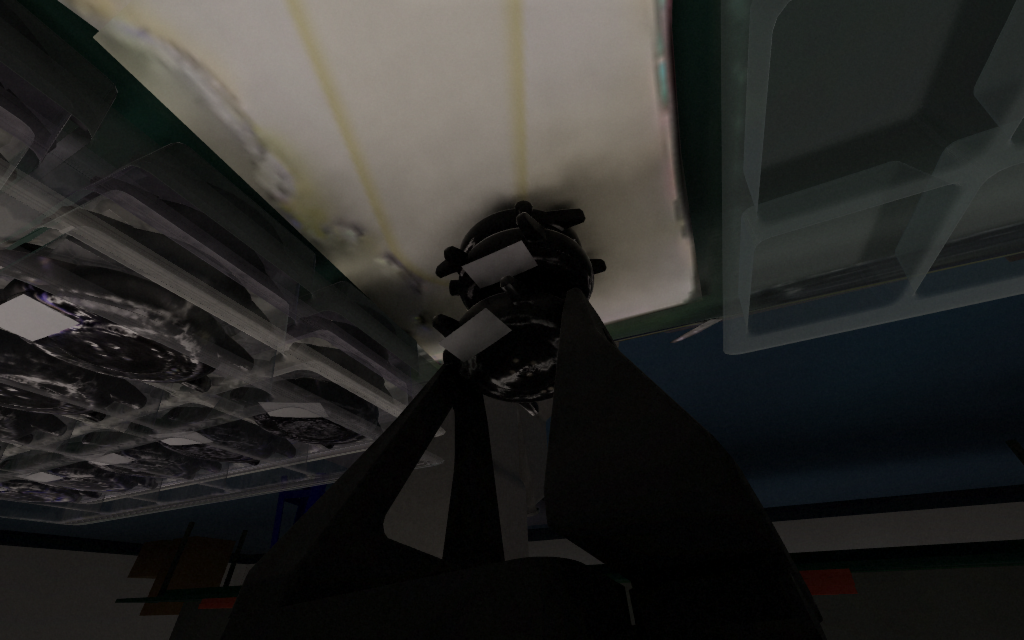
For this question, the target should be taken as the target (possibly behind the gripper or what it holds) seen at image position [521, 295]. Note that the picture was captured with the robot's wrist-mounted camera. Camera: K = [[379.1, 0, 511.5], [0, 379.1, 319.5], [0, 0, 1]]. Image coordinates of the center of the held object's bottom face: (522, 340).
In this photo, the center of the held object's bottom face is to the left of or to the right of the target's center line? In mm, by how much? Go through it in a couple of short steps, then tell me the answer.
Leading end at (522, 340), target at (521, 295)
Gap along the axis ≈ 8.9 mm
Pushed straight on, it lands at (521, 318)
Its miss has a component of 1.7 px to the left
Scale that way ≈ 3.0 px/mm
Offset = 1.7 / 3.0 = 0.6 mm
Final answer: left, 0.6 mm

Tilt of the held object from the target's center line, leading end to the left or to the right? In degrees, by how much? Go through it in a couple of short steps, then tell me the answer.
Leading end at (522, 340)
10 mm back along its center line: (522, 362)
If it were straight, that would be at (523, 366)
The difference has a component of 0.5 px to the left
At about 3.19 px/mm, that's 0.5 / 3.19 = 0.2 mm
Its tail end leans asin(0.2 / 10) = 1° that way, so its leading end points to the right
Final answer: right, 1 degree

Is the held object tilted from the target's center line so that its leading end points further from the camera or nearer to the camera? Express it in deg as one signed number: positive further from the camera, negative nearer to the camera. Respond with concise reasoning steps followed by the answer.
If it were straight, the held object would be seen about 56° from end-on
It's seen about 44° from end-on
Its tail end leans 56 - 44 = 12° nearer to the camera, so its leading end points further from the camera
Final answer: 12

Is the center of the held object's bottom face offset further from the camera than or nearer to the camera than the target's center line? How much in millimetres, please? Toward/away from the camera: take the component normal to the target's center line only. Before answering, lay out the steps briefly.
Leading end at (522, 340), target at (521, 295)
Gap along the axis ≈ 8.9 mm
Pushed straight on, it lands at (521, 318)
Its miss has a component of 23.3 px further from the camera
Scale that way ≈ 1.88 px/mm
Offset = 23.3 / 1.88 = 12.4 mm
Final answer: further, 12.4 mm
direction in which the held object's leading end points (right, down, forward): [0.00, -0.66, 0.75]
